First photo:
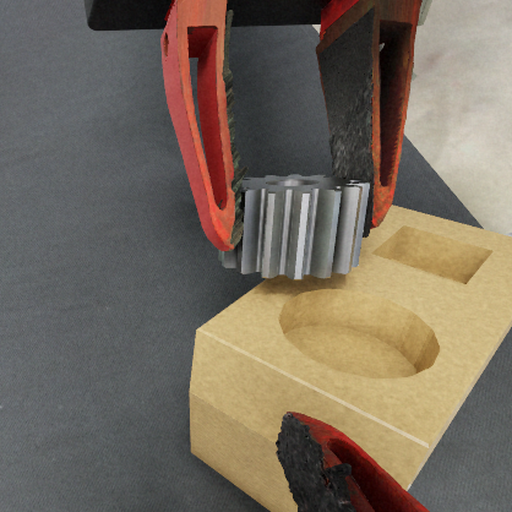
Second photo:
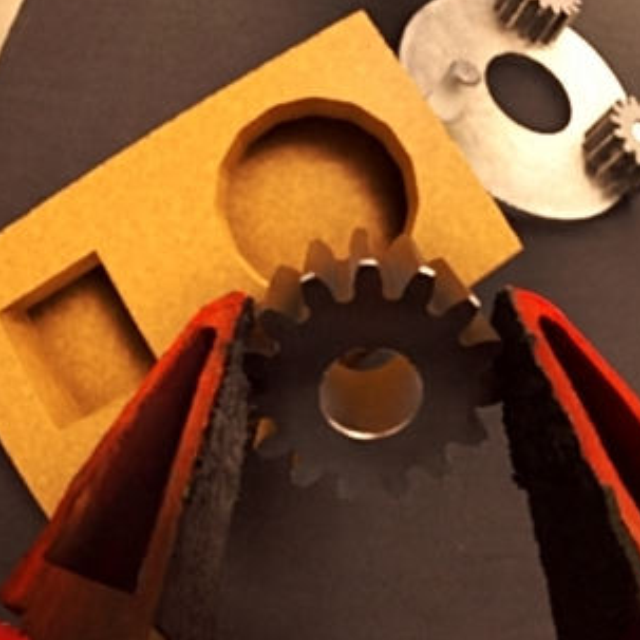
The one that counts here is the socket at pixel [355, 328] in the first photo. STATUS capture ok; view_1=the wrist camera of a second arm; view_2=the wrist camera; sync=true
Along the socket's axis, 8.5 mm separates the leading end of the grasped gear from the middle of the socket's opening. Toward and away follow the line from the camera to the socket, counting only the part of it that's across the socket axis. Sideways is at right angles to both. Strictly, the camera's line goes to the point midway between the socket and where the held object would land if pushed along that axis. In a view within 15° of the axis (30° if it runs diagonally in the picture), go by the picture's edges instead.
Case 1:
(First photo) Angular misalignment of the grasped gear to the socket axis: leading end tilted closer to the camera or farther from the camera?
closer
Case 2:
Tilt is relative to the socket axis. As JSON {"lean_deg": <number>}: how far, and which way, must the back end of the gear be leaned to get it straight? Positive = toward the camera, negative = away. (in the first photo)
{"lean_deg": 13}
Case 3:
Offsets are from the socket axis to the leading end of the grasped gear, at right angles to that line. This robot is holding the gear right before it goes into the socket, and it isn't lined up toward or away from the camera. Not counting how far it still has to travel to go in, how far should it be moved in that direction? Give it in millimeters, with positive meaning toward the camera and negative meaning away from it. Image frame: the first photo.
+16.4 mm
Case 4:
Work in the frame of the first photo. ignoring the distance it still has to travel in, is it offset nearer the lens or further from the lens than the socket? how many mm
further from the lens, 16.4 mm
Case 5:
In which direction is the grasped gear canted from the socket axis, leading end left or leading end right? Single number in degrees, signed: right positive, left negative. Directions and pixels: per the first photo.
8
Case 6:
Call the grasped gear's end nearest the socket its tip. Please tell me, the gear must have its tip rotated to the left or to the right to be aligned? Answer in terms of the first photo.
To the left.
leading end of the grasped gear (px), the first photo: [285, 261]
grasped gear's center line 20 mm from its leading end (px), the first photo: [291, 198]
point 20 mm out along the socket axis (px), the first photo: [375, 270]
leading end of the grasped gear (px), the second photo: [363, 335]
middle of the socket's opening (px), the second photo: [316, 195]
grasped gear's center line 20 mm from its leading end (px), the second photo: [369, 380]
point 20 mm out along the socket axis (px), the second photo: [316, 180]
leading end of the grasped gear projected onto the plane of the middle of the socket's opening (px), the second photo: [360, 330]
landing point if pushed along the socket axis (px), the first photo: [280, 283]
